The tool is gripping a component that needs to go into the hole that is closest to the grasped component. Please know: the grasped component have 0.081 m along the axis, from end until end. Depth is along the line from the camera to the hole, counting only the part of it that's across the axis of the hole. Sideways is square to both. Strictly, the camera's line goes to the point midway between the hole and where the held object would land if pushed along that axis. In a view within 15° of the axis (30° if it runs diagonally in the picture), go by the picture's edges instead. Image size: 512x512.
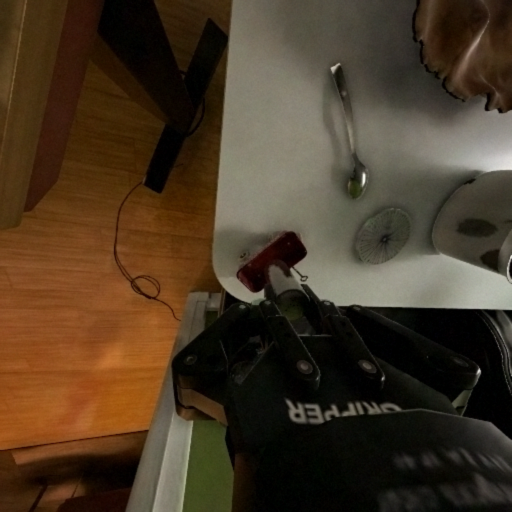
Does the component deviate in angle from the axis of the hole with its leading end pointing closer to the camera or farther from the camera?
Farther

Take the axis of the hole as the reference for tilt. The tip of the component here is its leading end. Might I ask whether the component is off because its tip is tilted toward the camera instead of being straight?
No

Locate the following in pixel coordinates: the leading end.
(275, 270)

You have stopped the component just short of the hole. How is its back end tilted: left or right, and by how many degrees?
Left, 2°

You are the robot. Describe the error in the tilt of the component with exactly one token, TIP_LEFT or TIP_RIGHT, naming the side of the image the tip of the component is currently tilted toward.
TIP_RIGHT

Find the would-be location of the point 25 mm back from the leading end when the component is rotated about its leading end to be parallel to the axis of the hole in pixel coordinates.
(281, 281)

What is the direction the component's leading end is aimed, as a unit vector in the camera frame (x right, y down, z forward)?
[-0.05, -0.28, 0.96]

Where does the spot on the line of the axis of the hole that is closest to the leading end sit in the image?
(275, 270)

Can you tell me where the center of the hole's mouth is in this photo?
(272, 264)

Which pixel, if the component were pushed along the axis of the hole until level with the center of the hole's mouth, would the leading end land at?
(272, 264)
